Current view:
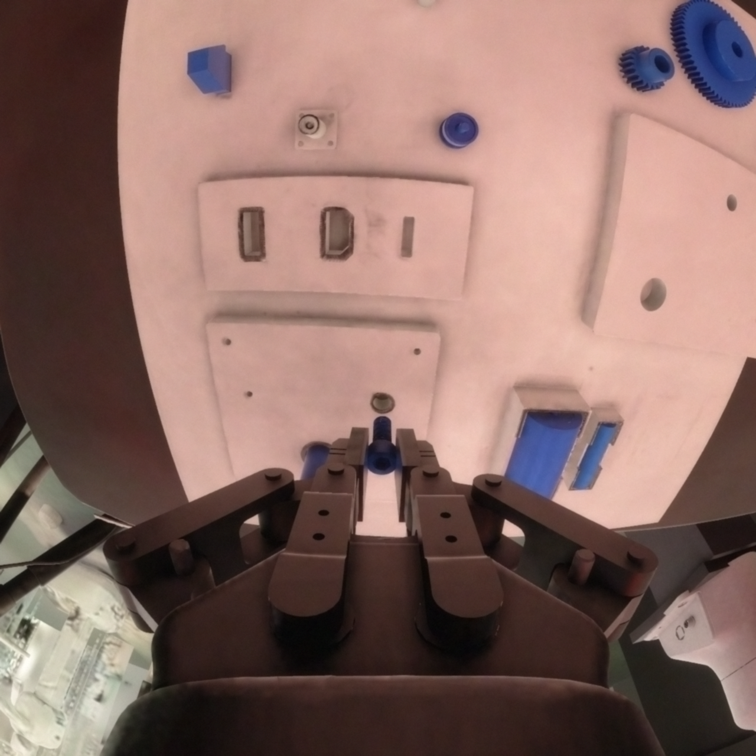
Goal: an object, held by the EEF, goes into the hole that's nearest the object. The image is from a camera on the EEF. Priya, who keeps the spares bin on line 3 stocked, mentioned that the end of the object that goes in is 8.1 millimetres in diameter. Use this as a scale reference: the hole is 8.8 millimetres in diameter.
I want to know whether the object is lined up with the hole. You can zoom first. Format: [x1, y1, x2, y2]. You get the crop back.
[350, 380, 450, 480]
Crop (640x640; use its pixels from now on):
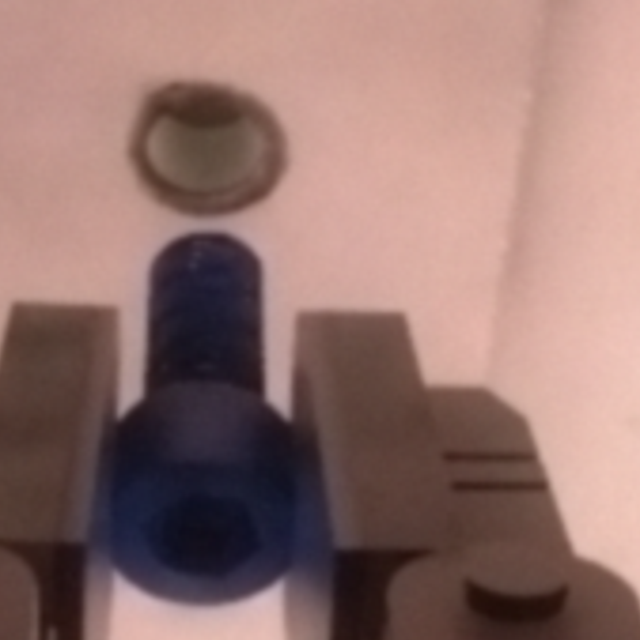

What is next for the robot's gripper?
It's lined up and straight, so guide it straight in.
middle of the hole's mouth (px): [204, 150]
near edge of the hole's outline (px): [206, 101]
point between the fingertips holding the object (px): [204, 491]
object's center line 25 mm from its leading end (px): [202, 505]
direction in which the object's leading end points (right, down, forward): [0.02, -0.49, 0.87]
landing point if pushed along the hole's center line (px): [209, 151]
